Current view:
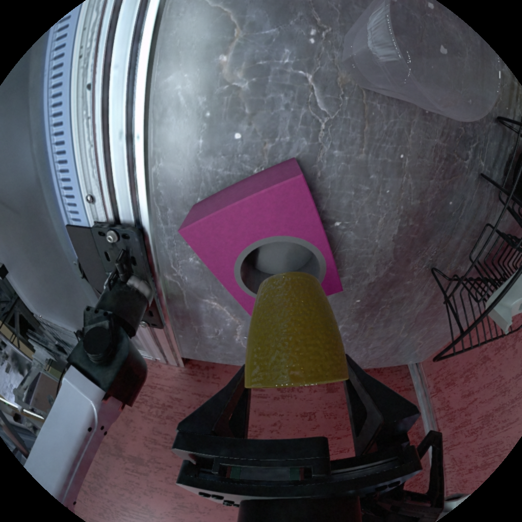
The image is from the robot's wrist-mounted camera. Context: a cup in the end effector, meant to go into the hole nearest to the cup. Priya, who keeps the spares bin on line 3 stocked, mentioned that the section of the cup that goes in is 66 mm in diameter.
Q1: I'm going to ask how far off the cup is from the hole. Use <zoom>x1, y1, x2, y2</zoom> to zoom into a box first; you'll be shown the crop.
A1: <zoom>170, 210, 380, 420</zoom>
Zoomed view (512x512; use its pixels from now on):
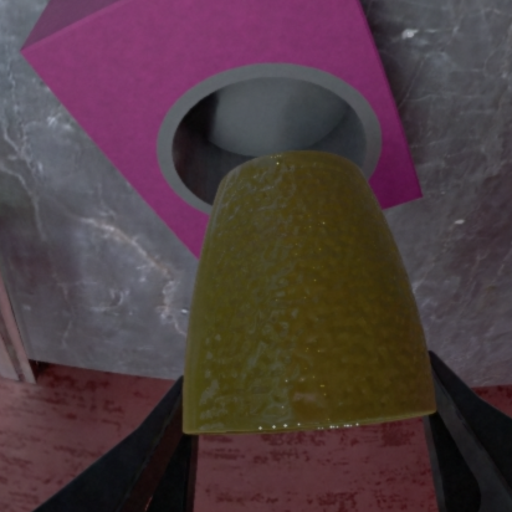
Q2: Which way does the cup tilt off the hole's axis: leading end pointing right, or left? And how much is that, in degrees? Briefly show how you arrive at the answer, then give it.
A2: Leading end at (291, 186)
50 mm back along its center line: (303, 332)
If it were straight, that would be at (302, 318)
The difference has a component of 1.6 px right
At about 3.45 px/mm, that's 1.6 / 3.45 = 0.5 mm
Its tail end leans asin(0.5 / 50) = 1° that way, so its leading end points left
Answer: left, 1 degree
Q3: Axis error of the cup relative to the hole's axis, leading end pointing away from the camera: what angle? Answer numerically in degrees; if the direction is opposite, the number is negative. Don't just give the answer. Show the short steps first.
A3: If it were straight, the cup would be seen about 48° from end-on
It's seen about 63° from end-on
Its tail end leans 63 - 48 = 15° away from the camera, so its leading end points towards the camera
Answer: -15
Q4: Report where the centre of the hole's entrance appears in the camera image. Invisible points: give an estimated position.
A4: (270, 156)
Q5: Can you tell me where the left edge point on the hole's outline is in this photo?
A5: (173, 164)
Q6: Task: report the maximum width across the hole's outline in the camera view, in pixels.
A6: 195 px
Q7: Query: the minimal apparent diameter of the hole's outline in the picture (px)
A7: 140 px
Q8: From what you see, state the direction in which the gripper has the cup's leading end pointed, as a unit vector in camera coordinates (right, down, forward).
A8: [-0.02, -0.82, 0.57]
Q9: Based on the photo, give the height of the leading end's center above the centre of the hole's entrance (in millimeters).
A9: 14.9 mm
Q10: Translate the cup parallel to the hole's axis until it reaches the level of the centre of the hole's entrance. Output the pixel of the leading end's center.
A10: (288, 156)
